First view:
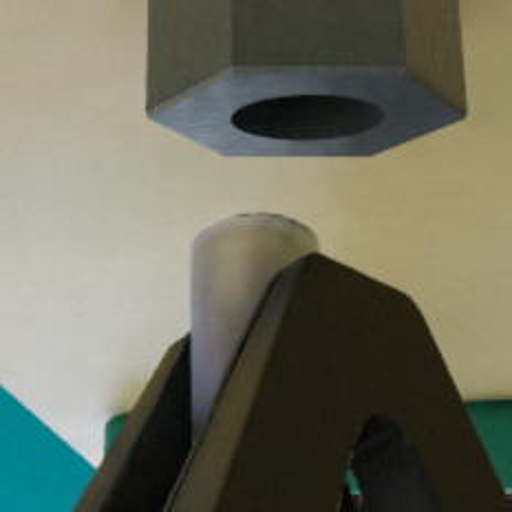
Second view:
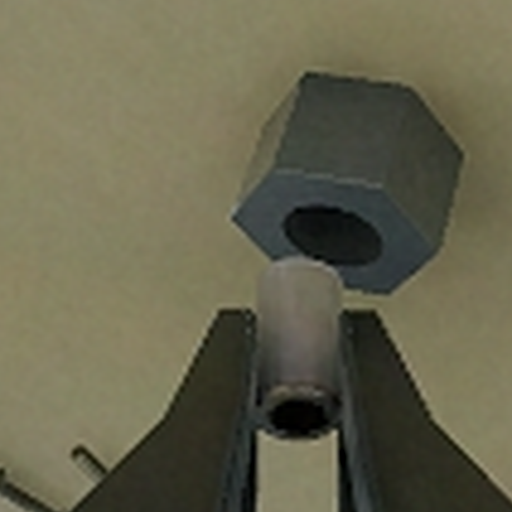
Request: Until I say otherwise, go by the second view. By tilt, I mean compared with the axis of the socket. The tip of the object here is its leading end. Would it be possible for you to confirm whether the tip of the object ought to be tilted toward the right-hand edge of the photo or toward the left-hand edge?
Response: It ought to be tilted toward the right-hand edge.

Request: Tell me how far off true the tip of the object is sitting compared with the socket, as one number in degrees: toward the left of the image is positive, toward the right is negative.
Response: 12.9°

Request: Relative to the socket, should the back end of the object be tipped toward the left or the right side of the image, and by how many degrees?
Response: Toward the left side, 12.9 degrees

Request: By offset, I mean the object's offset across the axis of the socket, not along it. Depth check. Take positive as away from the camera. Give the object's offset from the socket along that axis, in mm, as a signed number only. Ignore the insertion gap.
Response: -5.1

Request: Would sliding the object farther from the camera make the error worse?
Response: No

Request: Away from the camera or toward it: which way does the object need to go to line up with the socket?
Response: away

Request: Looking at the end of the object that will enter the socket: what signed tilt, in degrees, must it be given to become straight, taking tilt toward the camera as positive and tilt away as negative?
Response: 11.7°

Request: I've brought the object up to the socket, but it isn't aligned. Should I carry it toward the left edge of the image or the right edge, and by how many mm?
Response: The right edge, 2.6 mm

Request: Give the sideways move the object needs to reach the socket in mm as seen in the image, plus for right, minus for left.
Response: +2.6 mm
